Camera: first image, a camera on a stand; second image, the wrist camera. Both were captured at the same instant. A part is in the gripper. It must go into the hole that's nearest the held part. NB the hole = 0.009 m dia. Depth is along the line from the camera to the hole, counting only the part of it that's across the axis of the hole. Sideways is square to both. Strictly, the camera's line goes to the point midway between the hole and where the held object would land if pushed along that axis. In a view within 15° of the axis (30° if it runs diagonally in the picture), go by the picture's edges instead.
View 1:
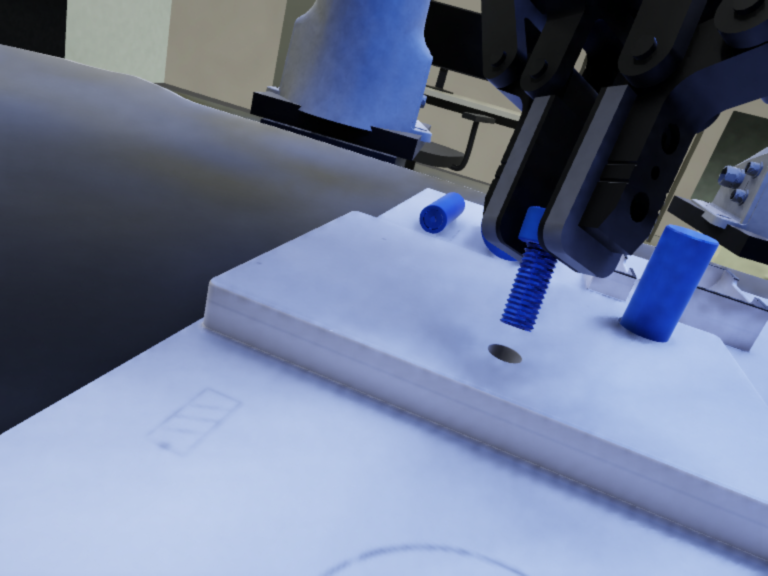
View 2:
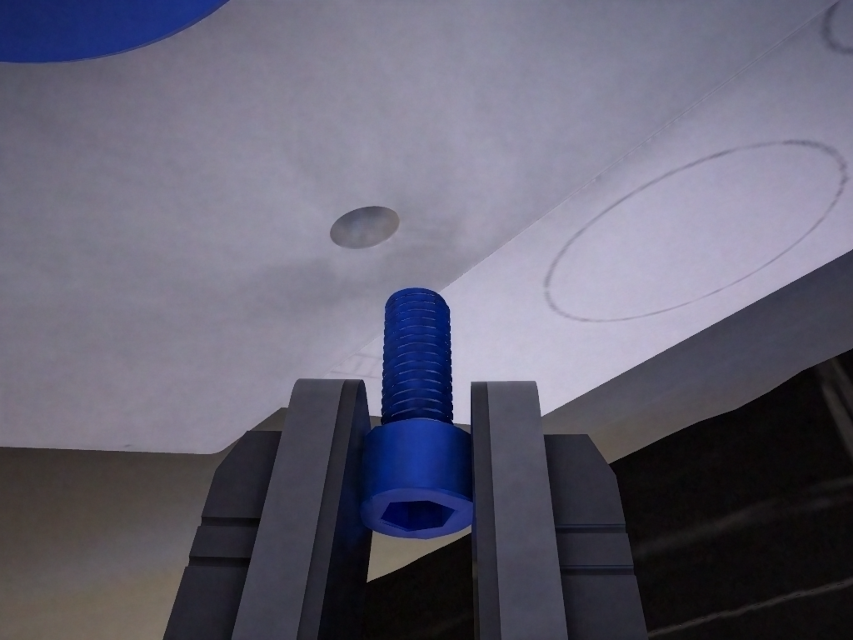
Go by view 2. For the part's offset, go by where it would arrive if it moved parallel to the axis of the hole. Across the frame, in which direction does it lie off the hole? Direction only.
right
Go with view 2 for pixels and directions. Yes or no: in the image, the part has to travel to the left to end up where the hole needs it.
Yes
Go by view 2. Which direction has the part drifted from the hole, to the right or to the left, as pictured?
It has drifted to the right.
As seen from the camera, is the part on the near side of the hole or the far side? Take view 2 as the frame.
far
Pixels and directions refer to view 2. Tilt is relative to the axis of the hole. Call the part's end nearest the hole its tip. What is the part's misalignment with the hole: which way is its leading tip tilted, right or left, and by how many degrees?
Right, 12 degrees
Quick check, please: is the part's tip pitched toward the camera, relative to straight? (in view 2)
No
